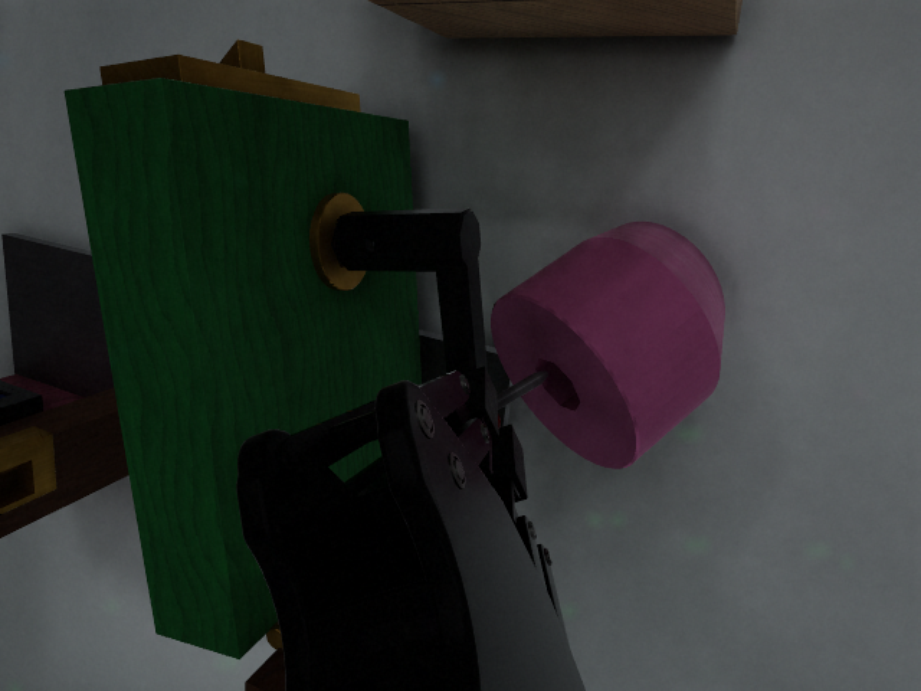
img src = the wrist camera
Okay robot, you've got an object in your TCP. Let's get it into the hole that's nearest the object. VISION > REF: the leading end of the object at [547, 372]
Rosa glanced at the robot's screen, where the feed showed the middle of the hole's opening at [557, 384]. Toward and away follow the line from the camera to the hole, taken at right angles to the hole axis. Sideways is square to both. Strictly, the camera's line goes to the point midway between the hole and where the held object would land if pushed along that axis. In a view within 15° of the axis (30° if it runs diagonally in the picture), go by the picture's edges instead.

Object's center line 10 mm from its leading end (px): [514, 392]
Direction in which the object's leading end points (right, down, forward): [0.85, -0.49, 0.19]
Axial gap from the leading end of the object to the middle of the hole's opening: 3.3 mm
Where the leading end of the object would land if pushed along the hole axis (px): [557, 365]
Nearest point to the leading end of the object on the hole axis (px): [547, 392]

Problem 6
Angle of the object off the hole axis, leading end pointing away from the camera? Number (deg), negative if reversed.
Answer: -8

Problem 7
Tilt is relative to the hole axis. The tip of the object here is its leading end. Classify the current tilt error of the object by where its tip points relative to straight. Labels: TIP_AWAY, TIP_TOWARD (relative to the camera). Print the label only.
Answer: TIP_TOWARD

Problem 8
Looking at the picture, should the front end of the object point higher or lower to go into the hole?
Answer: higher

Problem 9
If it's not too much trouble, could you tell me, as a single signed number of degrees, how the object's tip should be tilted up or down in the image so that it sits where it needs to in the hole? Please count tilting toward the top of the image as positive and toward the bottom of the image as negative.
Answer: +6°

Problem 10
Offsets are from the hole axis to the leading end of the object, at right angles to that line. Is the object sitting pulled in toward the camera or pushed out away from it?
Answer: Pulled in toward the camera, 7.6 mm.

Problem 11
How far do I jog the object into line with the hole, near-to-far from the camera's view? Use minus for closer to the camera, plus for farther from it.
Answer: +7.6 mm
